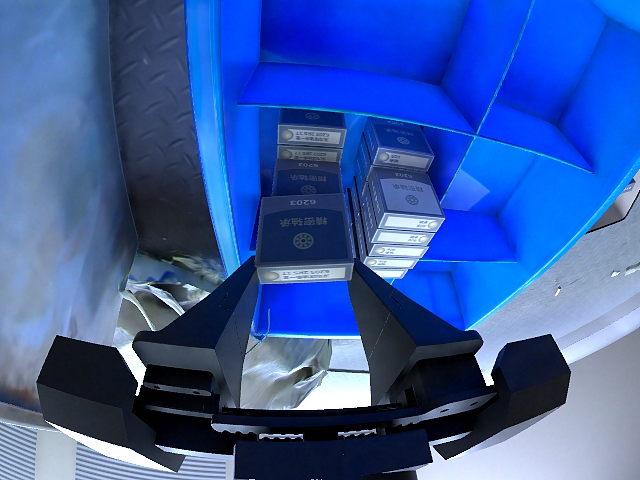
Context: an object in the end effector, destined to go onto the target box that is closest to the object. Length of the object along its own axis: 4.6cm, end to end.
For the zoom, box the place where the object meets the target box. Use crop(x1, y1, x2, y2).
crop(220, 110, 420, 310)
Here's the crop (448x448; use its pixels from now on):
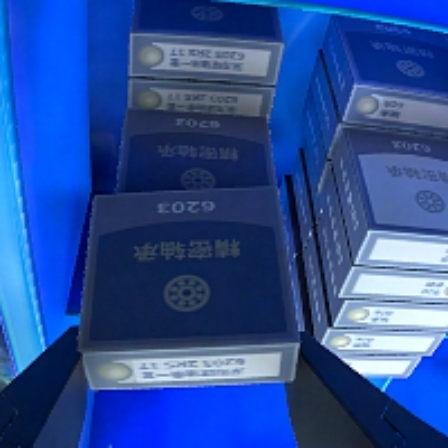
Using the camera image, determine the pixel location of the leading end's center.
(187, 212)
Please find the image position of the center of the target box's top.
(201, 96)
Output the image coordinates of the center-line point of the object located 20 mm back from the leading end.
(188, 273)
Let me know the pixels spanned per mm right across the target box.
3.3
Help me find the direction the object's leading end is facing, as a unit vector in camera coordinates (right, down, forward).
[-0.05, -0.79, 0.61]
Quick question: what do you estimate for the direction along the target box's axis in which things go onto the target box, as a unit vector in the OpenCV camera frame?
[-0.04, -0.80, 0.60]
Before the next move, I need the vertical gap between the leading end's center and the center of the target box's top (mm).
51.5
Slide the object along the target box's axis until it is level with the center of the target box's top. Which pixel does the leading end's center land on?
(187, 91)
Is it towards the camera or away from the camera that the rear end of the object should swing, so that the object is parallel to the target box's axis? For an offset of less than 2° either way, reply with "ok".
ok
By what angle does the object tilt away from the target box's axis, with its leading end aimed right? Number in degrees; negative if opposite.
-1
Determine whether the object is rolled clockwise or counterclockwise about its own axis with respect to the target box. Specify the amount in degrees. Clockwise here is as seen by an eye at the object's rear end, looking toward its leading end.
8° counterclockwise
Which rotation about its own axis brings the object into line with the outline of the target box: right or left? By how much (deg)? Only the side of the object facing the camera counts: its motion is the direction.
8° right
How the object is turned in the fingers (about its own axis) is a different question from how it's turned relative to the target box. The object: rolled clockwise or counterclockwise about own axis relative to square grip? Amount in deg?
7° counterclockwise
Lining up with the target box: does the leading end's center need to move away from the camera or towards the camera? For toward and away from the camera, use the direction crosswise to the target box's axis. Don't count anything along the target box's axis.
Away
